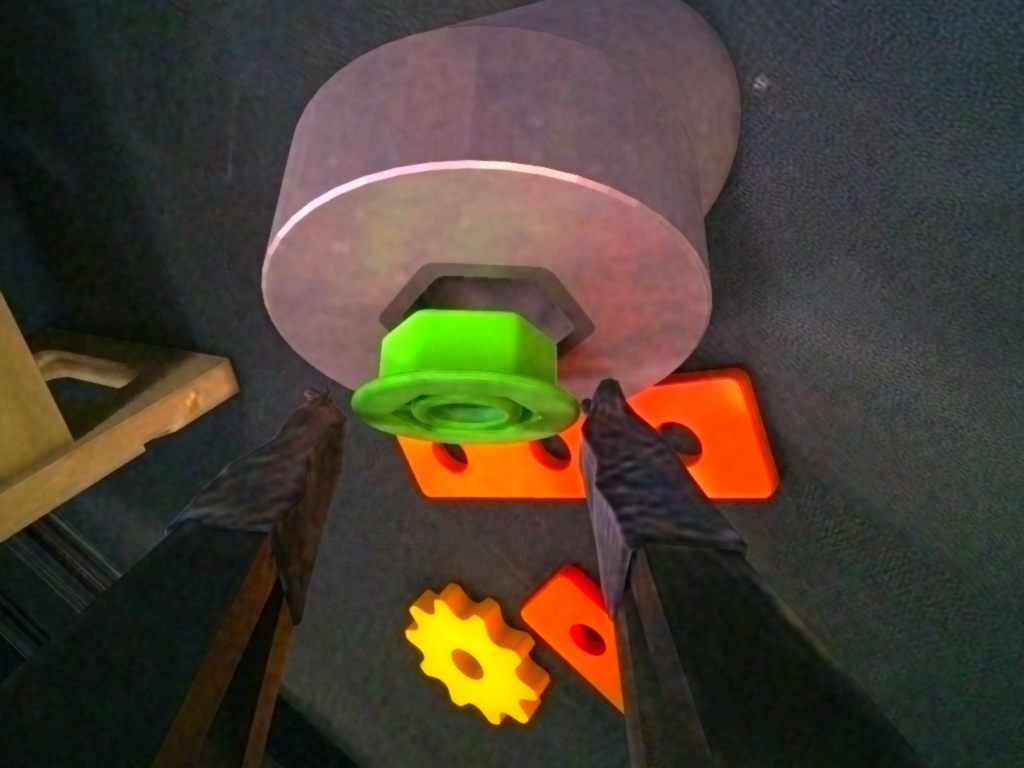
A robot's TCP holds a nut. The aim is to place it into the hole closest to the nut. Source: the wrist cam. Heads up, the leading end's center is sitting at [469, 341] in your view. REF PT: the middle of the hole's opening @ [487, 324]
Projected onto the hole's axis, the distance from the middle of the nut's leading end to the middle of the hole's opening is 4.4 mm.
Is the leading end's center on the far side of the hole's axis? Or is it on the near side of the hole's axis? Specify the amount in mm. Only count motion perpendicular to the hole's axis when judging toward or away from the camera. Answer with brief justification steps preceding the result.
Leading end at [469, 341], hole at [487, 324]
Gap along the axis ≈ 4.4 mm
Pushed straight in, it lands at [471, 317]
Its miss has a component of 6.0 px to the near side
Scale that way ≈ 3.47 px/mm
Offset = 6.0 / 3.47 = 1.7 mm
Answer: 1.7 mm to the near side

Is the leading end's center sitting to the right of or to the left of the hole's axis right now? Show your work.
Leading end at [469, 341], hole at [487, 324]
Gap along the axis ≈ 4.4 mm
Pushed straight in, it lands at [471, 317]
Its miss has a component of 16.2 px left
Scale that way ≈ 6.22 px/mm
Offset = 16.2 / 6.22 = 2.6 mm
Answer: left

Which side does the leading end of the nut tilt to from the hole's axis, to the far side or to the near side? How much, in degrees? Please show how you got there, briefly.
Leading end at [469, 341]
10 mm back along its center line: [467, 401]
If it were straight, that would be at [465, 396]
The difference has a component of 5.7 px to the far side
At about 3.11 px/mm, that's 5.7 / 3.11 = 1.8 mm
Its tail end leans asin(1.8 / 10) = 10° that way, so its leading end points to the near side
Answer: 10° to the near side

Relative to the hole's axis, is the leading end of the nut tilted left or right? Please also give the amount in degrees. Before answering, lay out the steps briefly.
Leading end at [469, 341]
10 mm back along its center line: [467, 401]
If it were straight, that would be at [465, 396]
The difference has a component of 1.5 px right
At about 6.58 px/mm, that's 1.5 / 6.58 = 0.2 mm
Its tail end leans asin(0.2 / 10) = 1° that way, so its leading end points left
Answer: 1° left

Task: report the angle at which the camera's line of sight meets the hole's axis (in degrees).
56
